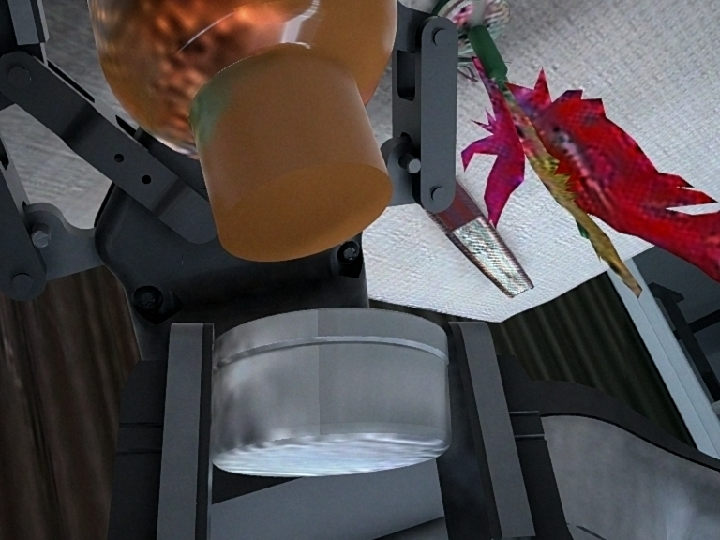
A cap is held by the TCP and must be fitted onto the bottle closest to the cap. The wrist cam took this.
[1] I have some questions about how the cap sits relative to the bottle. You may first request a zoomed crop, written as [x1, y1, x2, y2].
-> [50, 40, 490, 480]
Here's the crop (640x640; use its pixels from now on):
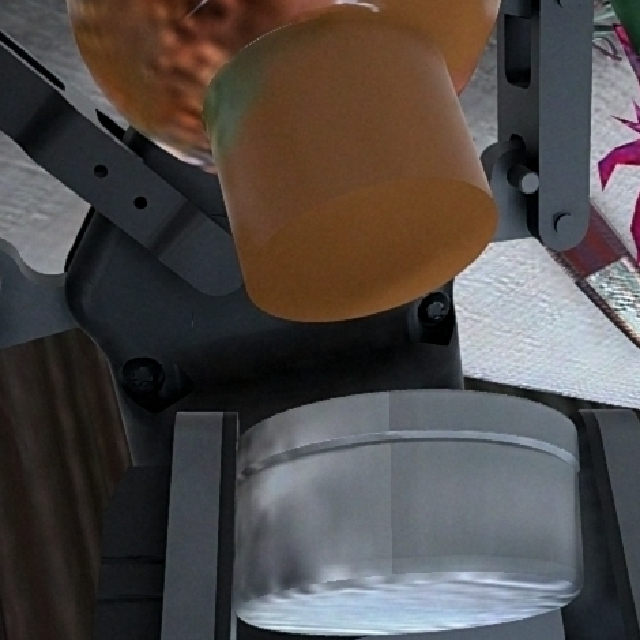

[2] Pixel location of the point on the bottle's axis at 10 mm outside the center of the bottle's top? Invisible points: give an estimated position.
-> (398, 322)

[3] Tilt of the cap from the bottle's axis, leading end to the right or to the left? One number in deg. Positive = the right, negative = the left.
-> 15

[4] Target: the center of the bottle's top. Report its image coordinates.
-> (375, 256)

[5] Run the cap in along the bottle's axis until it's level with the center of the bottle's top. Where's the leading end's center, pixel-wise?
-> (345, 263)

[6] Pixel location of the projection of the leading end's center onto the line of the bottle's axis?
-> (438, 438)

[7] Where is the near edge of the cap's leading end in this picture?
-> (384, 390)

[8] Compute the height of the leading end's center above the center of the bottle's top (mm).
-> 26 mm

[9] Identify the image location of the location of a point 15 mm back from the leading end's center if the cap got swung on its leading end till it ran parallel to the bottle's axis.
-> (445, 567)

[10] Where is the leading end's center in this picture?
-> (406, 447)

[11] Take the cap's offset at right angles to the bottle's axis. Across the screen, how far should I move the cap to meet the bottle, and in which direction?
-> 4 mm to the right

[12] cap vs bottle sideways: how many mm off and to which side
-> 4 mm, left

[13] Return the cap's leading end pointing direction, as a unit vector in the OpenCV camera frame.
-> [-0.07, -0.92, 0.39]
